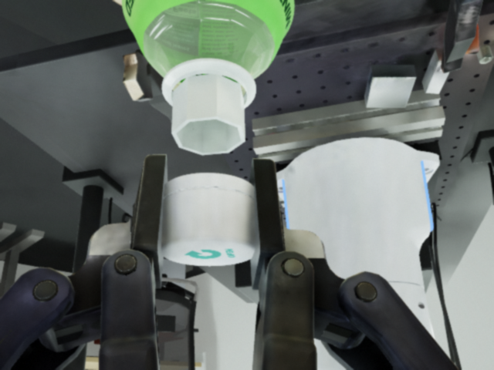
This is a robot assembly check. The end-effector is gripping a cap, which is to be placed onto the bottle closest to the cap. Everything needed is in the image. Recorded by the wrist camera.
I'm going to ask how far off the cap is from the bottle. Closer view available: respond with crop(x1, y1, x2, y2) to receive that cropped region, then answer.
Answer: crop(120, 60, 330, 270)
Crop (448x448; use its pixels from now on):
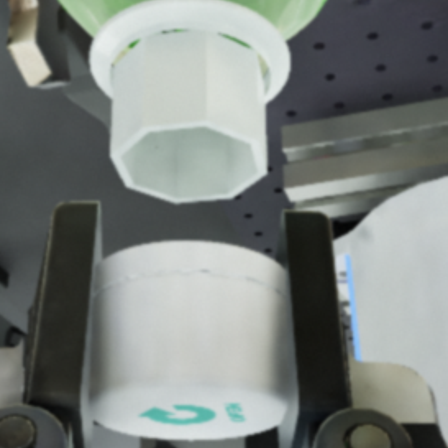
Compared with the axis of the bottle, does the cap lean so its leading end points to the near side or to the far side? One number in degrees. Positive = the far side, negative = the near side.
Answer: -1
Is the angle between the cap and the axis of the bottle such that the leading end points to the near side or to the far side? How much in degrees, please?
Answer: near side, 1°
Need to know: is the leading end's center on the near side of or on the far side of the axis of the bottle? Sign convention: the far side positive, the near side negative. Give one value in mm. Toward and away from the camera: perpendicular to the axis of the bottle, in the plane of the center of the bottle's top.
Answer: 2.4
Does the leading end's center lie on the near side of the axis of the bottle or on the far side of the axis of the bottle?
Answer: far side
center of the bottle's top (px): (189, 164)
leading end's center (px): (190, 281)
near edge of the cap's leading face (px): (191, 237)
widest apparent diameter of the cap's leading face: 200 px
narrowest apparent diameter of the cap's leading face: 80 px
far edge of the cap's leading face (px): (190, 318)
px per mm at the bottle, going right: 6.5
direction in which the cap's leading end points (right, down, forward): [-0.02, -0.91, 0.41]
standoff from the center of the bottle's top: 18.8 mm
